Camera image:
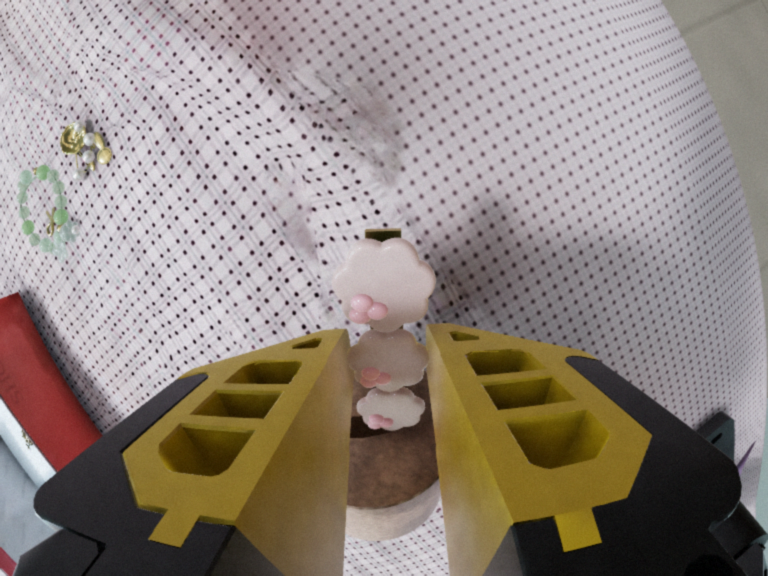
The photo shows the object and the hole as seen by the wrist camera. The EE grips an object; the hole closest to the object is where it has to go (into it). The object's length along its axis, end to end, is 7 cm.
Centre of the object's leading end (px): [392, 427]
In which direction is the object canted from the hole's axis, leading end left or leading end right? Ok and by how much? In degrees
0 deg
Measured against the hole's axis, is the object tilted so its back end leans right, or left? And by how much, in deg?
0 deg
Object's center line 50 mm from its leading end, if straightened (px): [387, 314]
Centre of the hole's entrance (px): [368, 423]
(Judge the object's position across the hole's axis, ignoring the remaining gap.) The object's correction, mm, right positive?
-7 mm
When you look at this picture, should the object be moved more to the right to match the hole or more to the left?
left
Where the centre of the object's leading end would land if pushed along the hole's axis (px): [392, 431]
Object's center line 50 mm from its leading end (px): [386, 314]
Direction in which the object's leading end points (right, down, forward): [0.04, 0.74, 0.67]
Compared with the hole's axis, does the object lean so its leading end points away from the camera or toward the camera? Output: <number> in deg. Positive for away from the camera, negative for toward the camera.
0
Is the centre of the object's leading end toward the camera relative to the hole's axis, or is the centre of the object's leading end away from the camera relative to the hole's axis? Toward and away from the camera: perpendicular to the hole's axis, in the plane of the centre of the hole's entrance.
Toward
